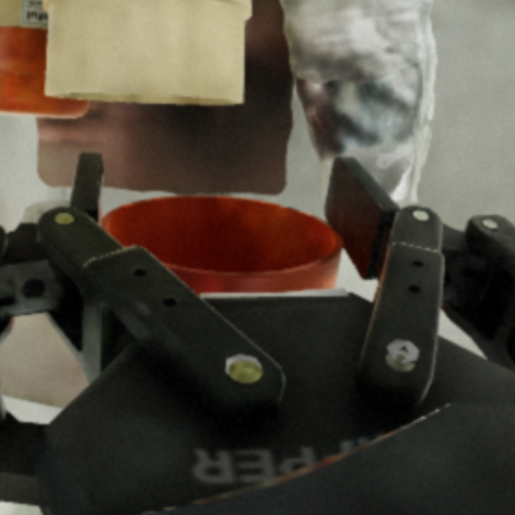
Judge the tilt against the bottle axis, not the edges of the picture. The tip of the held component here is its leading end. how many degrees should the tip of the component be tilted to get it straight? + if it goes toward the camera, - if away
-7°
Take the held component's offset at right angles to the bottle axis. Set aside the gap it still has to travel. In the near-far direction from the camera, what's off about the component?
It's too near the camera.
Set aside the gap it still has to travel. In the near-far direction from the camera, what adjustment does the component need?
Move it farther from the camera.
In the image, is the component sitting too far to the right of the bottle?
Yes
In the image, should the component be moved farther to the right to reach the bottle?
No
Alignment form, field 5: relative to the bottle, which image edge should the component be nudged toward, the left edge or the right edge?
Left edge
